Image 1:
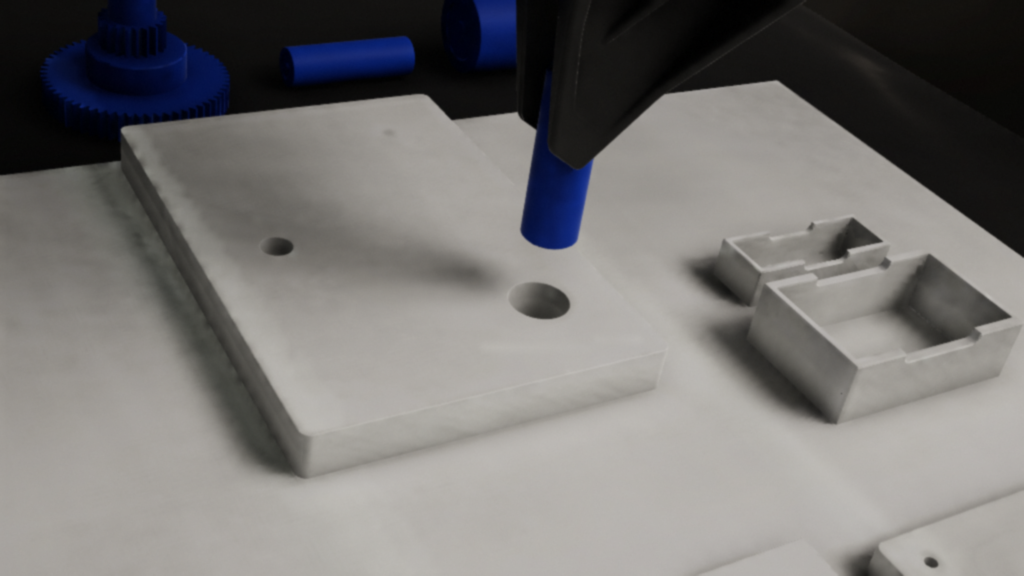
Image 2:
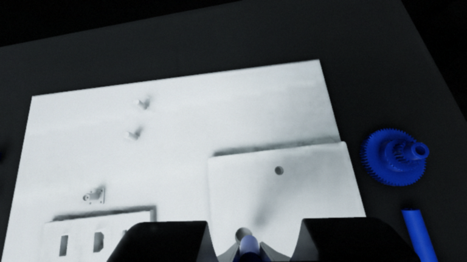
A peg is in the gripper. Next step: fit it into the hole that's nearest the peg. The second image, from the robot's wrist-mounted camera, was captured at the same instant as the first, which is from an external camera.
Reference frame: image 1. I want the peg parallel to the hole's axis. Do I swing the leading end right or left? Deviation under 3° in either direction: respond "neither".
neither
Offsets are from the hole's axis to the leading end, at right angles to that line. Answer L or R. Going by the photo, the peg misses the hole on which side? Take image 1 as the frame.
L
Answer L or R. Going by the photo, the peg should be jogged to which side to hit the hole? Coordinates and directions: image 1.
R
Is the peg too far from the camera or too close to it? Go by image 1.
Too far from the camera, by 5.2 mm.
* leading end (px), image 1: [549, 234]
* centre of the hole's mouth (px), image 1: [538, 299]
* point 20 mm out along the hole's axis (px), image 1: [551, 239]
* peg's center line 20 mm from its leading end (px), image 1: [560, 170]
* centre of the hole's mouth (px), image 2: [243, 236]
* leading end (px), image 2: [249, 244]
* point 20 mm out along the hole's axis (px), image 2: [243, 242]
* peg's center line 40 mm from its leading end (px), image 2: [250, 261]
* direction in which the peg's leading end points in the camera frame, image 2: [0.06, 0.29, 0.96]
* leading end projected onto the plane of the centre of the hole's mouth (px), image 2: [249, 239]
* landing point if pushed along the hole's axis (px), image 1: [538, 288]
